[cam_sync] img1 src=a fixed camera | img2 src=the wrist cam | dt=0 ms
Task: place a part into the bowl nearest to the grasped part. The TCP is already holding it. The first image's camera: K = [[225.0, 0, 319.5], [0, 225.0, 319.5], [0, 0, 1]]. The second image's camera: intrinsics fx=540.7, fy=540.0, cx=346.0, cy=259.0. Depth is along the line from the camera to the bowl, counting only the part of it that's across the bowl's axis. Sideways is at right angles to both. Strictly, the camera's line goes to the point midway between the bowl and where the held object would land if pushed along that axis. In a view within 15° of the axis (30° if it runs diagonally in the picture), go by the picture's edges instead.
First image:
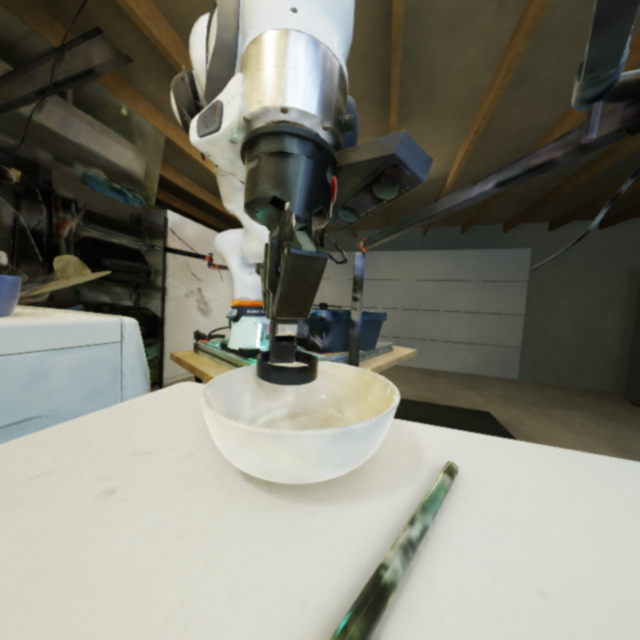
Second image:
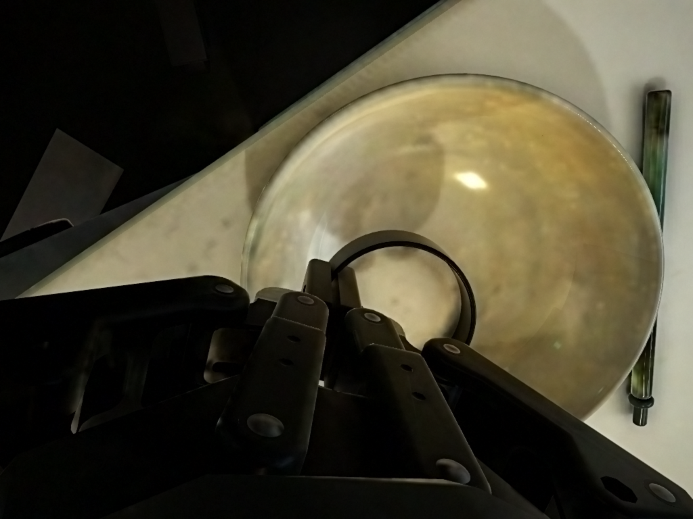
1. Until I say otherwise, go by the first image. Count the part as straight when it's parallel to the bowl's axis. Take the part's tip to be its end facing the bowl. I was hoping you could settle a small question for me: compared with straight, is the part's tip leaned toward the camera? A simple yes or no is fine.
No
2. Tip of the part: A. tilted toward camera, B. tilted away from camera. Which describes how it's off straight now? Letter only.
B
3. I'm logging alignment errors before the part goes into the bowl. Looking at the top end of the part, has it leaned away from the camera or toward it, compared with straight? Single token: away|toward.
toward
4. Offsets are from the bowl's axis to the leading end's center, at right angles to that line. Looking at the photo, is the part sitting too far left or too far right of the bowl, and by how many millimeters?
Too far left, 12 mm
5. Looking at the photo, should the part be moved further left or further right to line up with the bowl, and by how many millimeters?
Further right, 12 mm
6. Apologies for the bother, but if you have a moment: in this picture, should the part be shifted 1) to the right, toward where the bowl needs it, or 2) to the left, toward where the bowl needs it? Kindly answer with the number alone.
1
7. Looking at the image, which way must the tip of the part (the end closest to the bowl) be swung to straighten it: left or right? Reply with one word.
right
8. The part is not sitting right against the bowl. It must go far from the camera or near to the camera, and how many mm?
Near to the camera, by 15 mm.
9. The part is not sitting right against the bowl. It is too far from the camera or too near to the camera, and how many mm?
Too far from the camera, by 15 mm.
